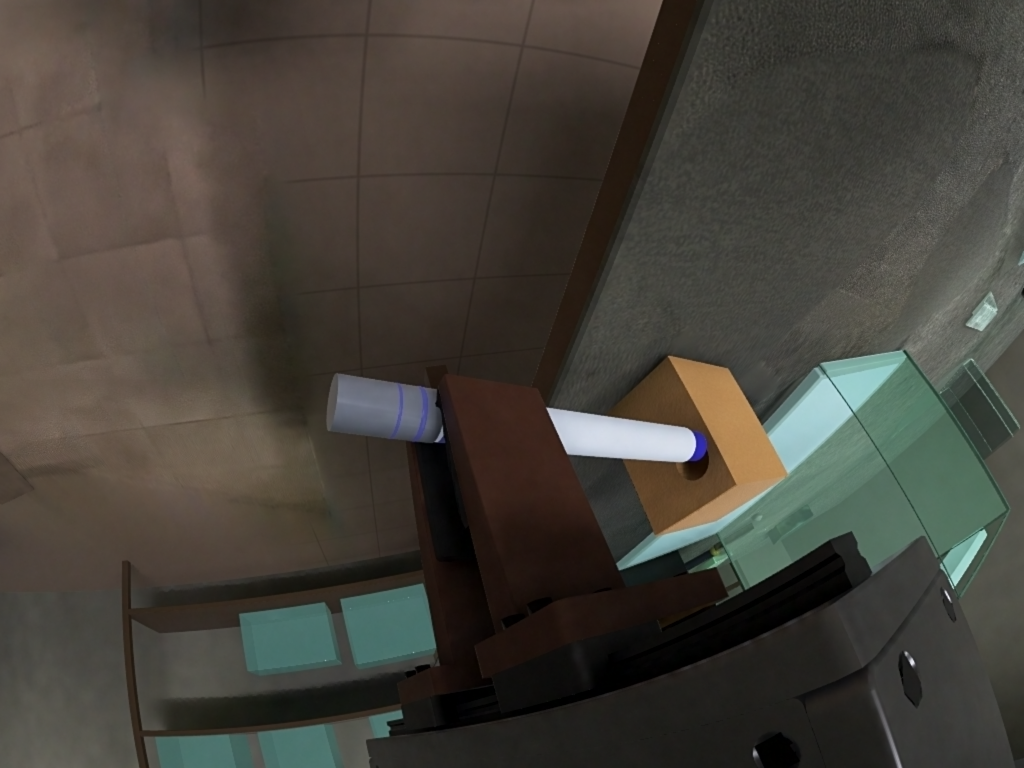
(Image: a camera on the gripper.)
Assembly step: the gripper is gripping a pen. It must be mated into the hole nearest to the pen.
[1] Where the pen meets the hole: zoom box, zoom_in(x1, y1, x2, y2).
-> zoom_in(610, 350, 790, 530)
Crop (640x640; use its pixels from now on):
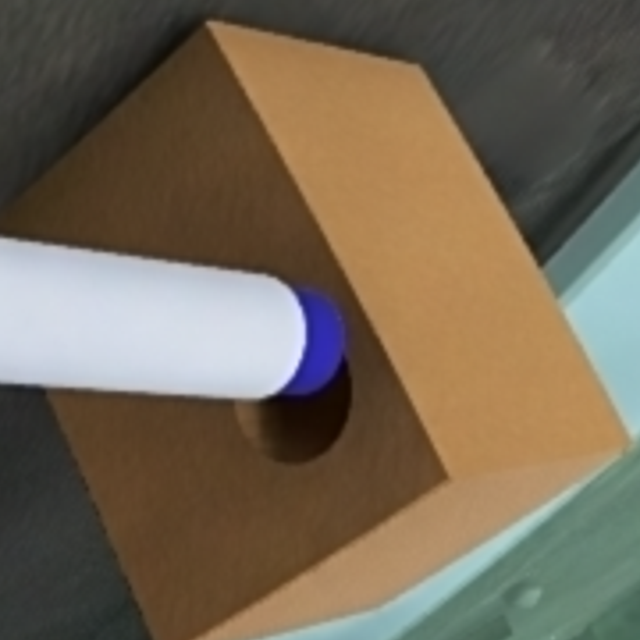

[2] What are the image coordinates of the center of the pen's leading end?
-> (304, 342)

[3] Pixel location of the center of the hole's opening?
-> (291, 391)

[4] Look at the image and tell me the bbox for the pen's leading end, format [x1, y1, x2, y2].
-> [264, 289, 346, 394]

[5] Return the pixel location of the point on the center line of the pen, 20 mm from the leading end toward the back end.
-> (182, 328)

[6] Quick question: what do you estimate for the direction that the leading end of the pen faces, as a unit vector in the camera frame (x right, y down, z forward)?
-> [0.86, 0.15, 0.50]

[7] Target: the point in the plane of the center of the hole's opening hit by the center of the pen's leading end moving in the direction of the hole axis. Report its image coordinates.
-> (342, 340)

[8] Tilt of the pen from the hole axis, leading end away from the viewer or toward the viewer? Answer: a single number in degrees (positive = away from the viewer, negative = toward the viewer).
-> -4

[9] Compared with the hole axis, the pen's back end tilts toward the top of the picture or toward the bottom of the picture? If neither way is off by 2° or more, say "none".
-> Up

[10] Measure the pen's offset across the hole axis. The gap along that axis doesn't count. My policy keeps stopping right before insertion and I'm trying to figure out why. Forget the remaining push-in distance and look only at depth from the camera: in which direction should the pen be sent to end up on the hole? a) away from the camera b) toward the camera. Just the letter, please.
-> a

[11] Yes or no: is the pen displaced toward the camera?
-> Yes

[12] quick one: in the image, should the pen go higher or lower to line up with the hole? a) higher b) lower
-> b

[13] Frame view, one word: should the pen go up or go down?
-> down
